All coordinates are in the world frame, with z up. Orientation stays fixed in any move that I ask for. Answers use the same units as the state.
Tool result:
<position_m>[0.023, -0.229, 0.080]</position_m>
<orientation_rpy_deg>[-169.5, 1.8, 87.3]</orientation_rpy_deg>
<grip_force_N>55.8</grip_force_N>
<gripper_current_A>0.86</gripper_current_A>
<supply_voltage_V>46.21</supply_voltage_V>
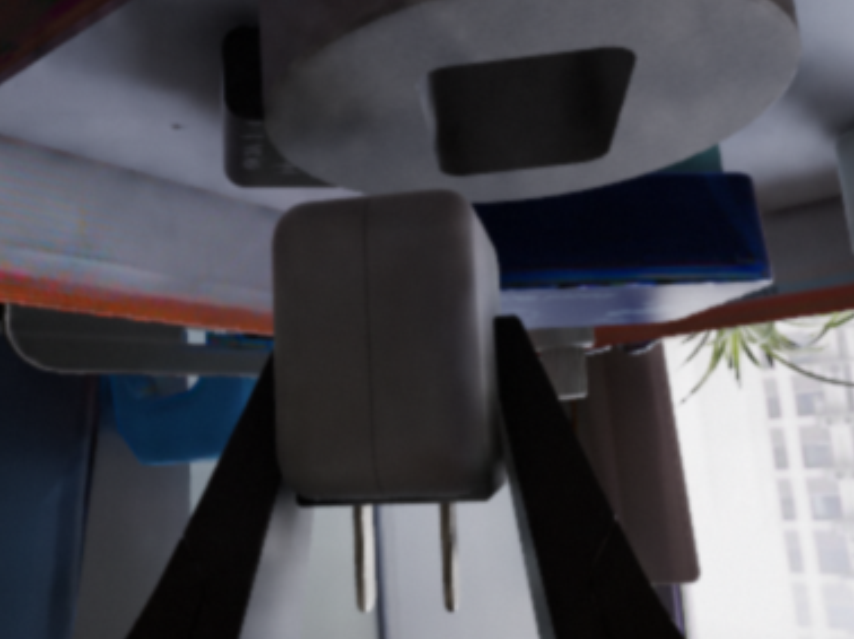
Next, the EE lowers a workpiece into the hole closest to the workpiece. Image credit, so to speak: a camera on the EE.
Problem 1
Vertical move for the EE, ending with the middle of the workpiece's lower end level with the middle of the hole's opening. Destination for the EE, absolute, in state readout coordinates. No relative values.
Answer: [0.023, -0.229, 0.065]

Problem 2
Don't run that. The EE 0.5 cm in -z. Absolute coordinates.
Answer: [0.023, -0.229, 0.075]

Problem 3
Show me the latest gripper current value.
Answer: 0.86 A
